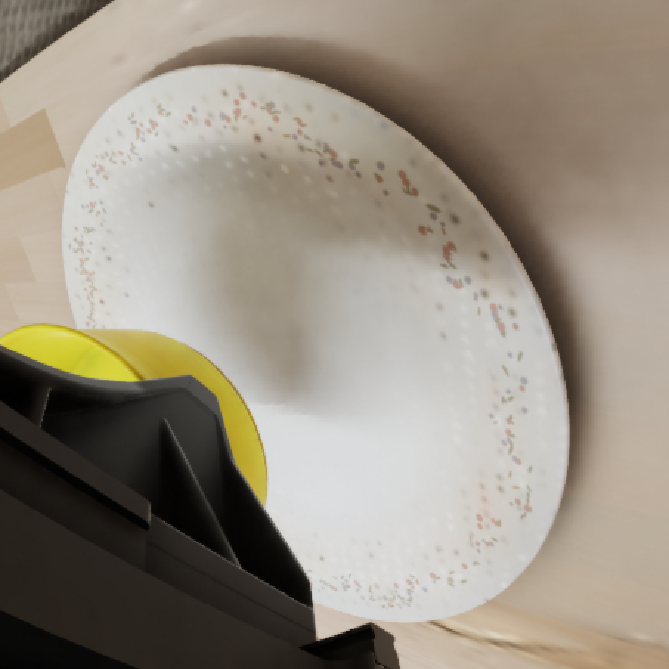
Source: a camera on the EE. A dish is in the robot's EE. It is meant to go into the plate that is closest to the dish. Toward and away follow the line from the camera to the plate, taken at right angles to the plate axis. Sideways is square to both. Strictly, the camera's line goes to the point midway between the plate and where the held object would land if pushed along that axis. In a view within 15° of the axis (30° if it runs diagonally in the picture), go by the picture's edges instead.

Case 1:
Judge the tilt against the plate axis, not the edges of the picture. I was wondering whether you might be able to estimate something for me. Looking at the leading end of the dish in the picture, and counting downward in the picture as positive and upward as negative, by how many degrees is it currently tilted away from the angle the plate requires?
+6°
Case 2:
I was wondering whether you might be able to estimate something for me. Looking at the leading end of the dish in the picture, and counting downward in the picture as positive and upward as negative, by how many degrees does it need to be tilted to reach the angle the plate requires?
-6°
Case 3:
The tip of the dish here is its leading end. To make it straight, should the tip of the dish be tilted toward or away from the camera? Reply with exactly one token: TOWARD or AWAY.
TOWARD
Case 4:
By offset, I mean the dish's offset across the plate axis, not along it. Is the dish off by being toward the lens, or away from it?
Away from the lens, 2.2 mm.
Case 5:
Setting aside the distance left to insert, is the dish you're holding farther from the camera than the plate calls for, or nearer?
Farther
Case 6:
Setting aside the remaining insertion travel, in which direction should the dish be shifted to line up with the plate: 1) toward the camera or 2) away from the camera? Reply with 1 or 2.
1
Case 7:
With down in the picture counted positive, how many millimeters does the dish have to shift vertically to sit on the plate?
3.6 mm
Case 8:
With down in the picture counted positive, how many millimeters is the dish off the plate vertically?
-3.6 mm
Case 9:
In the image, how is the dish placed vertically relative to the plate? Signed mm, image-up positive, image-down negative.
+3.6 mm
